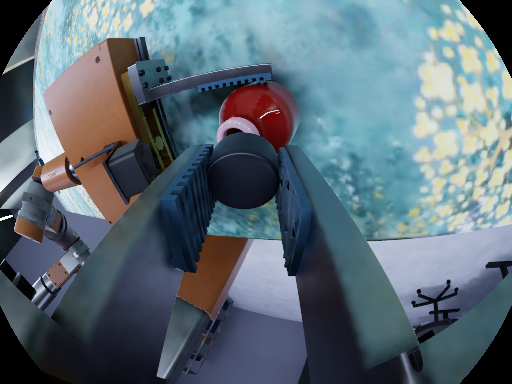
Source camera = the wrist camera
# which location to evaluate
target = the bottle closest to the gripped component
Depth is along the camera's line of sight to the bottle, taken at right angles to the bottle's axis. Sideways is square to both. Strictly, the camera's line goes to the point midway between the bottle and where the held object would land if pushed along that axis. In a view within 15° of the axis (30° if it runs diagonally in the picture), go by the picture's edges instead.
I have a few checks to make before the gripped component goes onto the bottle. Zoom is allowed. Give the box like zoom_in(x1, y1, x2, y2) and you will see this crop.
zoom_in(190, 80, 330, 220)
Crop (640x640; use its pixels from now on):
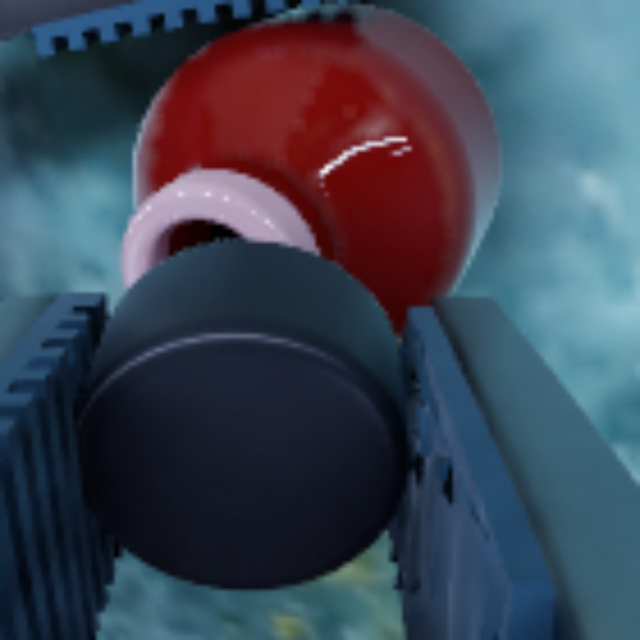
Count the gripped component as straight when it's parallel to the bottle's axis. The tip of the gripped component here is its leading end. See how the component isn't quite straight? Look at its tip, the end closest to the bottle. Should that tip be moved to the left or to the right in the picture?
Right
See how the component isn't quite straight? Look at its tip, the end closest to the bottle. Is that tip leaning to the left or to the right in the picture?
Left
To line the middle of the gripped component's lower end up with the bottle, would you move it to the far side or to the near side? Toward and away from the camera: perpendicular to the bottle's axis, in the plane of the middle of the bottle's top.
Far side
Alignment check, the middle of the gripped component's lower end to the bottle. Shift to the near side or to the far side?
Far side
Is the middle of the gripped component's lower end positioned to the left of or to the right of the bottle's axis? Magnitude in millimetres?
Right, 9 mm
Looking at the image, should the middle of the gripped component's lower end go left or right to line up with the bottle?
Left
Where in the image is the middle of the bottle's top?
[206, 286]
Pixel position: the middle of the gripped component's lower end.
[249, 376]
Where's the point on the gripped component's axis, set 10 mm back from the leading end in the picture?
[241, 447]
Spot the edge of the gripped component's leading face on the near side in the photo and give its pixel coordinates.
[343, 267]
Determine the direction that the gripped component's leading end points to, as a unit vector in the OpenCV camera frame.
[0.01, -0.66, 0.75]
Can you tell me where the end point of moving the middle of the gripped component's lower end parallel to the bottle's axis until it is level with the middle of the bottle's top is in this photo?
[311, 298]
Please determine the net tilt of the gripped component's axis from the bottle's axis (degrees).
20°
